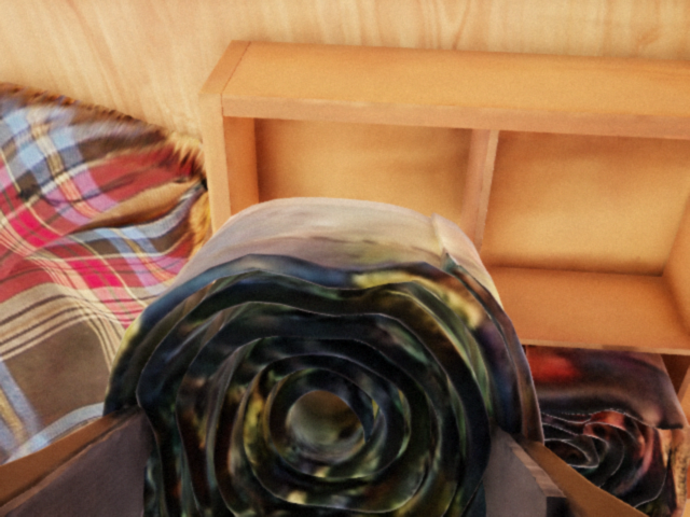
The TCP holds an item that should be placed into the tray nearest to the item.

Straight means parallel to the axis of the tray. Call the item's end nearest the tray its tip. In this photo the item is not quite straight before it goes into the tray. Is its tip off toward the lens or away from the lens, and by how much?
Away from the lens, 19°

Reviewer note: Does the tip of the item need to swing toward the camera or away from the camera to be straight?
The tip needs to swing 19° toward the camera.

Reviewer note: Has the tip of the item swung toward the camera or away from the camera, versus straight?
The tip has swung 19° away from the camera.
